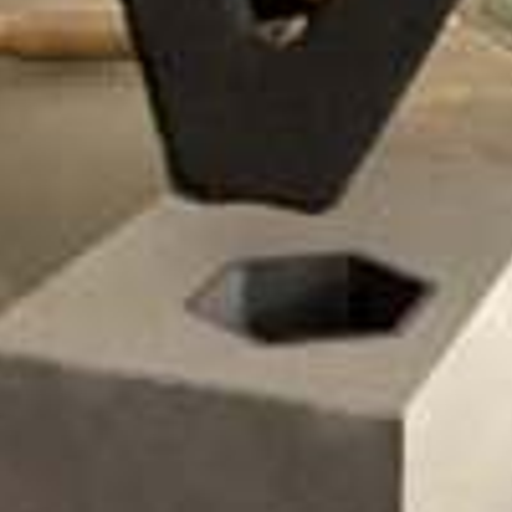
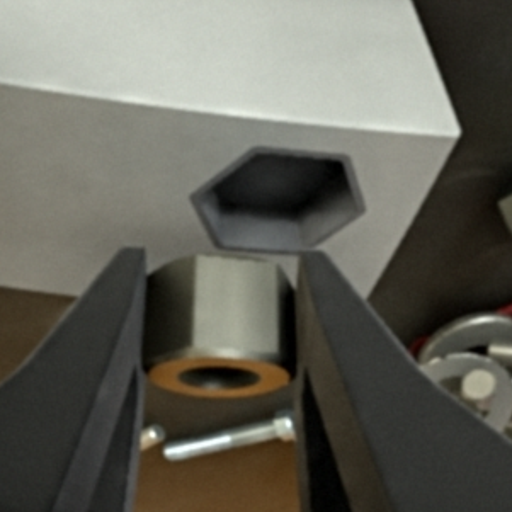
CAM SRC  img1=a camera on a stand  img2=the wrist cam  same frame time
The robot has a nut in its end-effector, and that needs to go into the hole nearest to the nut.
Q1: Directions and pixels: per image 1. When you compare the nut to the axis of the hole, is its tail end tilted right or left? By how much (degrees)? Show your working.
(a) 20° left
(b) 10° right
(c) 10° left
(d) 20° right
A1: Leading end at (274,178)
10 mm back along its center line: (249,74)
If it were straight, that would be at (269,74)
The difference has a component of 19.7 px left
At about 10.78 px/mm, that's 19.7 / 10.78 = 1.8 mm
Its tail end leans asin(1.8 / 10) = 10° that way, so its leading end points right
=> c
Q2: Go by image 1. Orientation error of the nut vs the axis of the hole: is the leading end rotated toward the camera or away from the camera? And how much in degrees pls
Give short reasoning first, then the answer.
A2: If it were straight, the nut would be seen about 71° from end-on
It's seen about 78° from end-on
Its tail end leans 78 - 71 = 7° away from the camera, so its leading end points toward the camera
=> Toward, 7°
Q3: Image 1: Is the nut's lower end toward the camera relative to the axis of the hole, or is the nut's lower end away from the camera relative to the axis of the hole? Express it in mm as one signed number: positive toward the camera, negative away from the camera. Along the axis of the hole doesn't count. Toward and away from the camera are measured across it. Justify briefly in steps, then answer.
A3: Image 1: leading end at (274,178), hole at (312,295)
Image 2: leading end at (221,280), hole at (279,205)
Let g be the gap along the axis, d the offset away from image 1's camera, and s the offset to the right in image 1
s ≈ -3.1 mm
In image 1 it looks 11.0 mm out along the axis: 0.92 g + 0.39 d = 11.0
In image 2 it looks -8.6 mm across the axis (right is positive): -1.0 d - 0.04 s = -8.6
Solving: g = 8.3 mm, d = 8.7 mm
=> -8.7
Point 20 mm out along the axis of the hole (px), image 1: (303,80)
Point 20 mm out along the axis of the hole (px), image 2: (298,334)
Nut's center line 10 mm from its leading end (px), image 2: (219,353)
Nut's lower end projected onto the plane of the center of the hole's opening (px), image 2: (217,229)
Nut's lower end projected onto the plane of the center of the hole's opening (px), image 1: (278,261)
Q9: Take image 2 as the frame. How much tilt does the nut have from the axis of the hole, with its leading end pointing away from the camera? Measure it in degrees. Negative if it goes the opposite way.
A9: -11
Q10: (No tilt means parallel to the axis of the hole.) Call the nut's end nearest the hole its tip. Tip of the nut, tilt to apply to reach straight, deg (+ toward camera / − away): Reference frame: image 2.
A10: -11°
